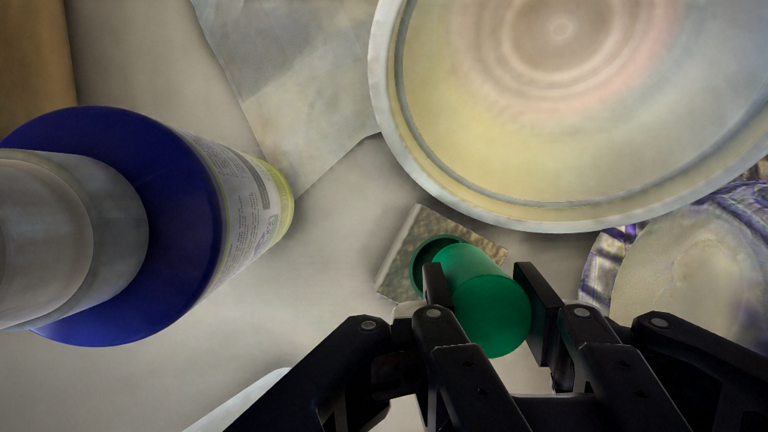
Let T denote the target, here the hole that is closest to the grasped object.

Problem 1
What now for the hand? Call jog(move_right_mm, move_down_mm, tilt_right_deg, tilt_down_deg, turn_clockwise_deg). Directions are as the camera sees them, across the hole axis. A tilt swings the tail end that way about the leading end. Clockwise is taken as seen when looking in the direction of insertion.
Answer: jog(-6.1, -0.6, 6, -3, 0)
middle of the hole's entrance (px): (444, 270)
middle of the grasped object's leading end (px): (460, 273)
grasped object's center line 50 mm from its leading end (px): (483, 308)
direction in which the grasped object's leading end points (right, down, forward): [0.01, -0.12, 0.99]
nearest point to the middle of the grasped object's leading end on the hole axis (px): (447, 272)
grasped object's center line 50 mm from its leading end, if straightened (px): (497, 299)
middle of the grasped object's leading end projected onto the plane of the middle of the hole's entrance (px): (457, 271)
